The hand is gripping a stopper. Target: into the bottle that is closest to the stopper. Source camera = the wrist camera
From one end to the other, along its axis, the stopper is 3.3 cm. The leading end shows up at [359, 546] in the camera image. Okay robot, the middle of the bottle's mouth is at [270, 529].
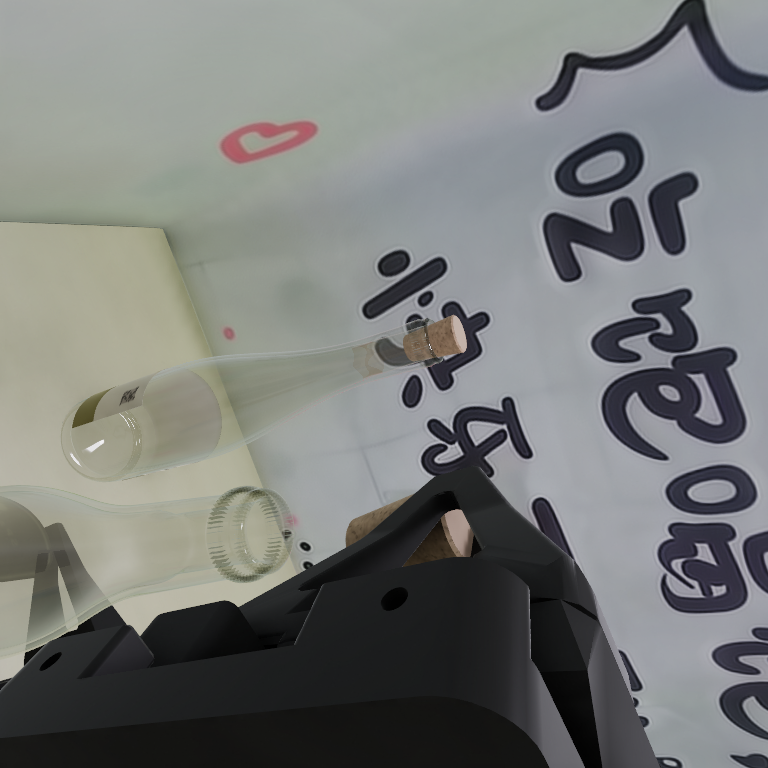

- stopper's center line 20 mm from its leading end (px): [417, 531]
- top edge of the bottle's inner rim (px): [268, 496]
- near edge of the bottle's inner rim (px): [247, 531]
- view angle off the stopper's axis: 58 degrees
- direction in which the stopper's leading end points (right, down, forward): [-0.85, 0.35, 0.40]
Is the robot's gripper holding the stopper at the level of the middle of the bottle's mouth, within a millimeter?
no
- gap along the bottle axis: 33.9 mm
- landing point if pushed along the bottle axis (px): [272, 557]
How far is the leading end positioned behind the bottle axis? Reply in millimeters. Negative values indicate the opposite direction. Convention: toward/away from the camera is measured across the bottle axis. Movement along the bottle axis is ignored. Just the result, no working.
-0.1
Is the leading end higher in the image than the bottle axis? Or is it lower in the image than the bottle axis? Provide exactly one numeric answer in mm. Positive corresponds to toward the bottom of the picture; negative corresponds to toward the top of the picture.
8.9
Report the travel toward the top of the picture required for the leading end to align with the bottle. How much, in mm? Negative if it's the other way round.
8.9
